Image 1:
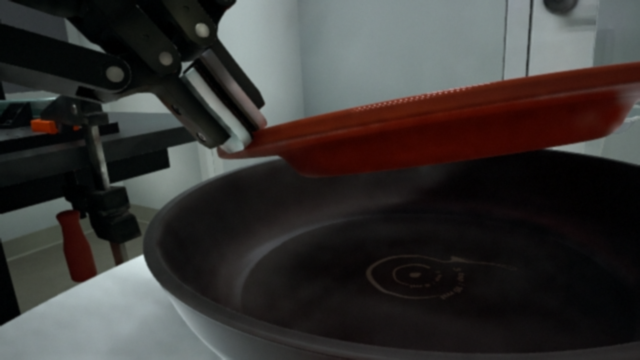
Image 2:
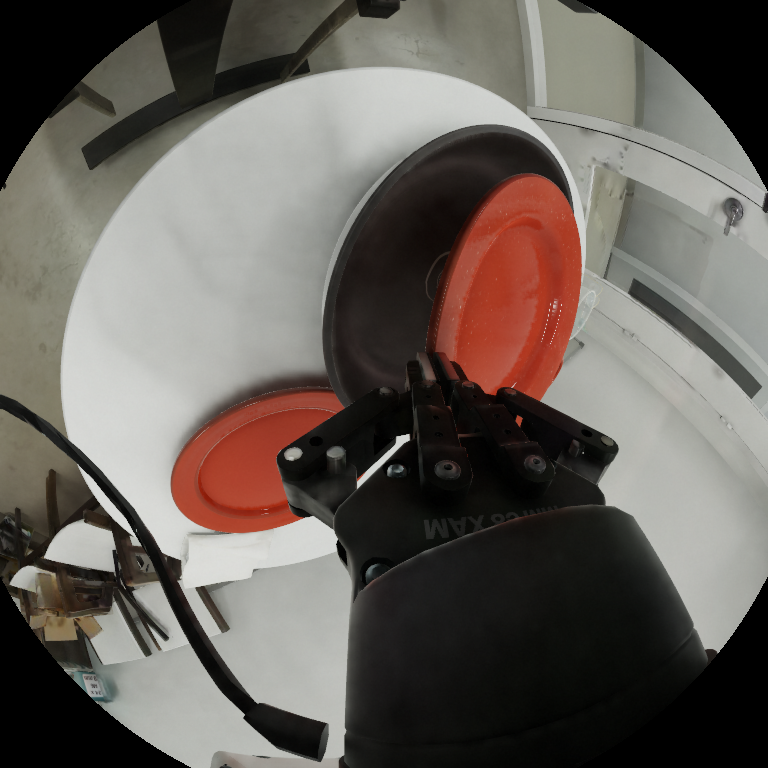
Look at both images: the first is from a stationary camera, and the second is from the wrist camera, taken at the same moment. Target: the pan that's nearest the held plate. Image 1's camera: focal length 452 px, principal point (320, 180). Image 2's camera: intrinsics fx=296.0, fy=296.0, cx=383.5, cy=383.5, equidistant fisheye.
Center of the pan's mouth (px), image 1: (421, 193)
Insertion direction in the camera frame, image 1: [0.06, 0.96, 0.26]
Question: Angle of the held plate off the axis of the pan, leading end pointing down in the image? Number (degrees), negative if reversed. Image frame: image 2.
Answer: +13.4
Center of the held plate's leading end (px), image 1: (444, 157)
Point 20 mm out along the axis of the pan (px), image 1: (421, 161)
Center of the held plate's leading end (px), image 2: (510, 319)
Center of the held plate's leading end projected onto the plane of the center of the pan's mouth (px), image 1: (443, 190)
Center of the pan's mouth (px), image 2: (487, 304)
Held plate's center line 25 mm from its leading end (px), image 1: (438, 115)
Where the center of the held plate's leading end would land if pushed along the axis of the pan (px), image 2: (494, 308)
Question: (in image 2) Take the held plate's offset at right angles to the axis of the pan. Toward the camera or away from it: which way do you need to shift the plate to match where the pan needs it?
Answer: Toward
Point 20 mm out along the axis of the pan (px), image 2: (503, 315)
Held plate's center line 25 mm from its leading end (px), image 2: (533, 327)
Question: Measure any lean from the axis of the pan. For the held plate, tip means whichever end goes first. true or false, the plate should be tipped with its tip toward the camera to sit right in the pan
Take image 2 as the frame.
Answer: true
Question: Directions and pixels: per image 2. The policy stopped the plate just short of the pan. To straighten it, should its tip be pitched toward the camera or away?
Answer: Its tip should be pitched toward the camera.
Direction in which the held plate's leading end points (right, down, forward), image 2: [-0.59, -0.41, 0.70]
